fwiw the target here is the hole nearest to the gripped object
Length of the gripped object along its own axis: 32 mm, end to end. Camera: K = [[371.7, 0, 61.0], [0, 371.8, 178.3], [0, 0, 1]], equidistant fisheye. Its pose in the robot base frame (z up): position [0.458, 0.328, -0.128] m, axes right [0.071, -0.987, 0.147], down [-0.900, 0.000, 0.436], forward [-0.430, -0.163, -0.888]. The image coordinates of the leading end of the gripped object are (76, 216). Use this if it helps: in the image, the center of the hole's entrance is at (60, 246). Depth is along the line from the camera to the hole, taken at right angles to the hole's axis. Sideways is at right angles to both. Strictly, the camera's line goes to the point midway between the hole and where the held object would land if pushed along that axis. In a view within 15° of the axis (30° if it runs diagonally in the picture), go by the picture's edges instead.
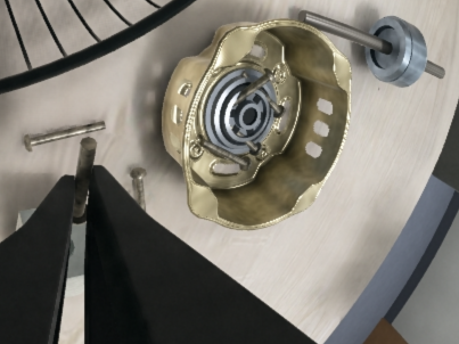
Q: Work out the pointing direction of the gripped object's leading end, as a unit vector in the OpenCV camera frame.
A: [-0.05, 0.57, 0.82]

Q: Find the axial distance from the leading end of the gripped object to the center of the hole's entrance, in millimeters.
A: 31.9

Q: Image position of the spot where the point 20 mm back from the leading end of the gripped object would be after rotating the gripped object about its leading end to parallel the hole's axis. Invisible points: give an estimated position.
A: (94, 180)

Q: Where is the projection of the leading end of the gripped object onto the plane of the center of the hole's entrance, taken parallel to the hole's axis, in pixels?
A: (57, 254)

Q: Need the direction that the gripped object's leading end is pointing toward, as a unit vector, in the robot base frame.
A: [-0.87, -0.09, -0.49]

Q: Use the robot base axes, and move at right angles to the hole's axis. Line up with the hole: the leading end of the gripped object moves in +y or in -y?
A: -y

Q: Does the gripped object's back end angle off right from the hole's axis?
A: no

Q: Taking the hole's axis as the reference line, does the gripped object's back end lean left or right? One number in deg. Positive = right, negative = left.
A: -8

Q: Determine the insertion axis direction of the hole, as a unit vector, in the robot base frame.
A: [-0.84, 0.04, -0.54]

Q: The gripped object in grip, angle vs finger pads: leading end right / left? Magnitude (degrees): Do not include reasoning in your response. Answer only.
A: 1° left

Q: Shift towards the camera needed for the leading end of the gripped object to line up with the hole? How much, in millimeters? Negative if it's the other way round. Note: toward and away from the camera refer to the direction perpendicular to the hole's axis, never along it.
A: -3.1

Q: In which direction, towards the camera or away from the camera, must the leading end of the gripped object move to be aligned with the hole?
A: away
